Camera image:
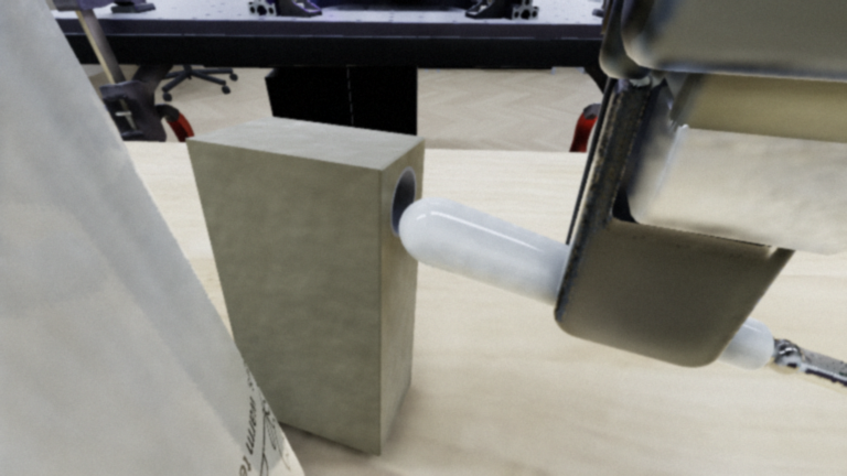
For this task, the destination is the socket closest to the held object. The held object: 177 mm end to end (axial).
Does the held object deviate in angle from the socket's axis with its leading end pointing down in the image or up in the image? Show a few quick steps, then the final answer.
Leading end at (401, 218)
50 mm back along its center line: (683, 318)
If it were straight, that would be at (697, 274)
The difference has a component of 46.4 px down in the image
At about 6.23 px/mm, that's 46.4 / 6.23 = 7.4 mm
Its tail end leans asin(7.4 / 50) = 9° that way, so its leading end points up in the image
So: up
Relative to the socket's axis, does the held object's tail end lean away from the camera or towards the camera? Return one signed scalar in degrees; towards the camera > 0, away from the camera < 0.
0
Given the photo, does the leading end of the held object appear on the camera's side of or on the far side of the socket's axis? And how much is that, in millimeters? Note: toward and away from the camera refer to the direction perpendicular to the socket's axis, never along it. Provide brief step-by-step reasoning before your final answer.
Leading end at (401, 218), socket at (404, 202)
Gap along the axis ≈ 2.8 mm
Pushed straight in, it lands at (388, 216)
Its miss has a component of 13.5 px towards the camera
Scale that way ≈ 1.56 px/mm
Offset = 13.5 / 1.56 = 8.7 mm
So: camera's side, 8.7 mm
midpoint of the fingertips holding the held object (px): (625, 307)
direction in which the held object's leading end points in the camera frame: [-0.92, -0.33, 0.22]
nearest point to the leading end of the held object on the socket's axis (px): (416, 204)
